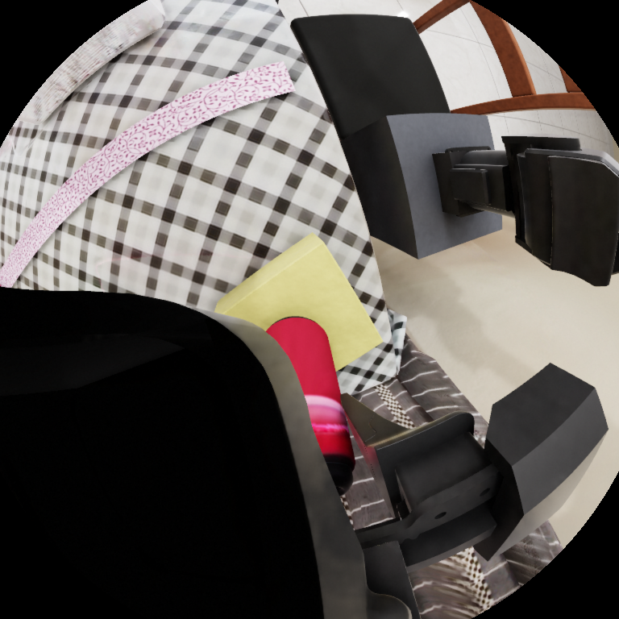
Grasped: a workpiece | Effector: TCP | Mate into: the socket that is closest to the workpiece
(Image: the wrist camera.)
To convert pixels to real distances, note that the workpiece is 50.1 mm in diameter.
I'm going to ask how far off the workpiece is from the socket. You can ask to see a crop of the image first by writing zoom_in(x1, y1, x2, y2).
zoom_in(220, 260, 370, 410)
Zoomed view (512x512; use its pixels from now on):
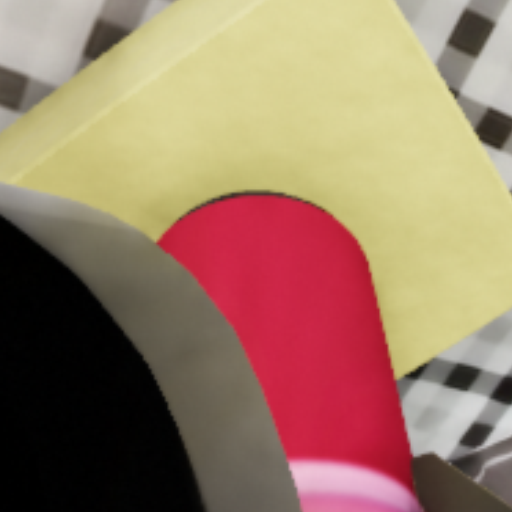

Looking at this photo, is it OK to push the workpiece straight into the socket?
No. Swing the workpiece's back end 3.1° right, pivoting on its leading end. Shift the workpiece 8.0 mm away from the camera. Then push it straight in.
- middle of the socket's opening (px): [253, 286]
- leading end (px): [252, 275]
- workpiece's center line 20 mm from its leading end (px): [259, 333]
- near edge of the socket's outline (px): [233, 193]
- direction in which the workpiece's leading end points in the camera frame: [-0.12, -0.47, 0.87]
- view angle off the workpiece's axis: 36.1°
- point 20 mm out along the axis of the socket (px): [265, 341]
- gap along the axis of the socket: 6.8 mm
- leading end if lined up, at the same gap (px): [257, 304]
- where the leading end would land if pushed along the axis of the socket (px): [249, 258]
